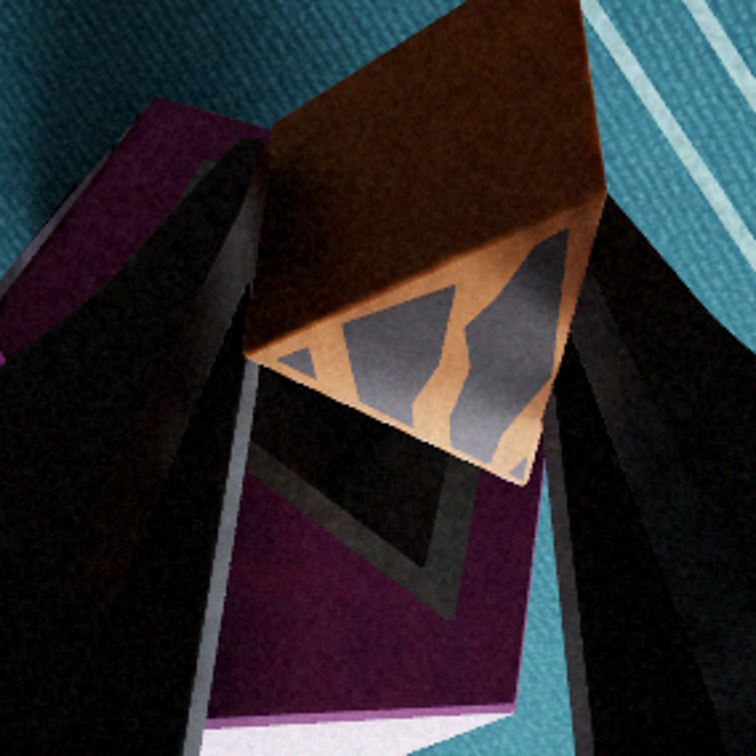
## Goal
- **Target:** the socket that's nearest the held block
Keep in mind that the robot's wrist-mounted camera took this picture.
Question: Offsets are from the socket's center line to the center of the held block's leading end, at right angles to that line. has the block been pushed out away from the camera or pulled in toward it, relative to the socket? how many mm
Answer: pulled in toward the camera, 4.1 mm

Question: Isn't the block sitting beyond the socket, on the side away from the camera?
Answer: No

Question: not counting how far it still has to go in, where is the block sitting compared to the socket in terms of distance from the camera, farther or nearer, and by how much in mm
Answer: nearer, 4.1 mm

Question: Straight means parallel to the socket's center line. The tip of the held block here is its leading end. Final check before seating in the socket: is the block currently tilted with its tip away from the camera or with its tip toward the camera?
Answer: It is tilted with its tip 2° toward the camera.

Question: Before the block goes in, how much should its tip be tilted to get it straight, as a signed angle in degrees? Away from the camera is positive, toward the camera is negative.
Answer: +2°

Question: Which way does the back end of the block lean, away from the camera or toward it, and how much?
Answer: Away from the camera, 2 degrees.

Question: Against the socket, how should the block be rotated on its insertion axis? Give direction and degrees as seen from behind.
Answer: Clockwise 20°

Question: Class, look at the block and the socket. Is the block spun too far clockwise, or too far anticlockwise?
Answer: anticlockwise

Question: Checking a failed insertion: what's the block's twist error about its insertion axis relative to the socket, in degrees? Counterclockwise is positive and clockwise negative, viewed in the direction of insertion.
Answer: 20°

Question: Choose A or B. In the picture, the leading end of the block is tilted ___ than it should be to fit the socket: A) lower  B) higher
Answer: B

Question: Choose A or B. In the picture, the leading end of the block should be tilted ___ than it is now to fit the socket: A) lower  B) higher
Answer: A
